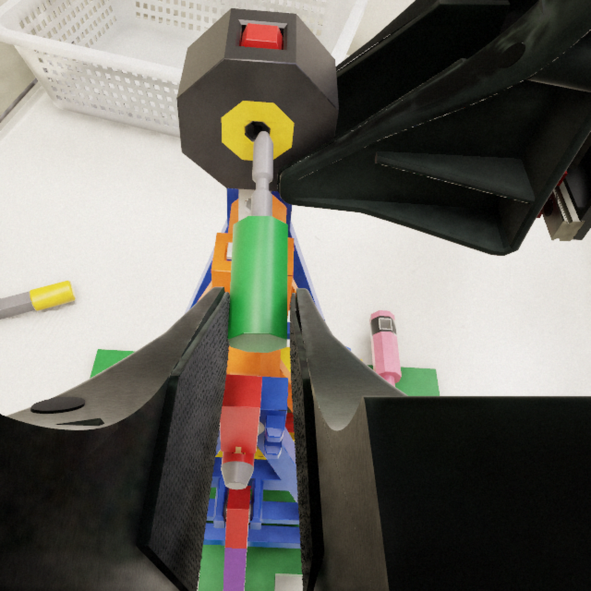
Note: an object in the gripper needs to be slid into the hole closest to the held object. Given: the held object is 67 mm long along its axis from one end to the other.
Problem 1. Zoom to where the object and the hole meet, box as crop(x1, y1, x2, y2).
crop(210, 90, 330, 210)
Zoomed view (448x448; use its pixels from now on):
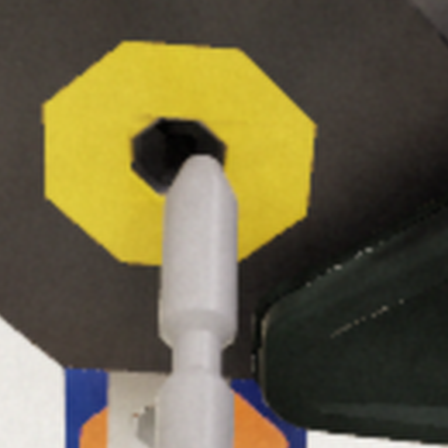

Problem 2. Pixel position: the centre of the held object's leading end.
(202, 164)

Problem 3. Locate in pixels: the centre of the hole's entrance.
(178, 160)

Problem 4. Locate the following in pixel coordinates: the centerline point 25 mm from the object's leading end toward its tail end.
(194, 427)

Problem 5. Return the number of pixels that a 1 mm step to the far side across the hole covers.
10.0

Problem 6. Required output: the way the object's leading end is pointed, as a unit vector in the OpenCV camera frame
[0.00, -0.92, 0.40]

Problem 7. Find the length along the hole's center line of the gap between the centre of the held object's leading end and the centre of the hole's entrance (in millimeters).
3.2 mm

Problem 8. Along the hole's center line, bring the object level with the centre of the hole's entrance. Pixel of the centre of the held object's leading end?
(203, 139)

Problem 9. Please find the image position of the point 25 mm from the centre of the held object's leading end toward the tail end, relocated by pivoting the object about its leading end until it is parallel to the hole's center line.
(192, 376)

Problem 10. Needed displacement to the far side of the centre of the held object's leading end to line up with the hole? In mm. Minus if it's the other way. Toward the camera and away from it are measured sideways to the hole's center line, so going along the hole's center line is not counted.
2.2

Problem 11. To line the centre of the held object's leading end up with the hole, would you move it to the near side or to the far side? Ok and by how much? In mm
far side, 2.2 mm

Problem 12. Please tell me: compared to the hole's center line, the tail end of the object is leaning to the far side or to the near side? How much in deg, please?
far side, 13°

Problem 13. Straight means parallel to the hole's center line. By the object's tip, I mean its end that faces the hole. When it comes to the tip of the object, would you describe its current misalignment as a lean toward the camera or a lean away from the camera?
Toward

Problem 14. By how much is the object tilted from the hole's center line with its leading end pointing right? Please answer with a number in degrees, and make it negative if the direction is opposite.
-1
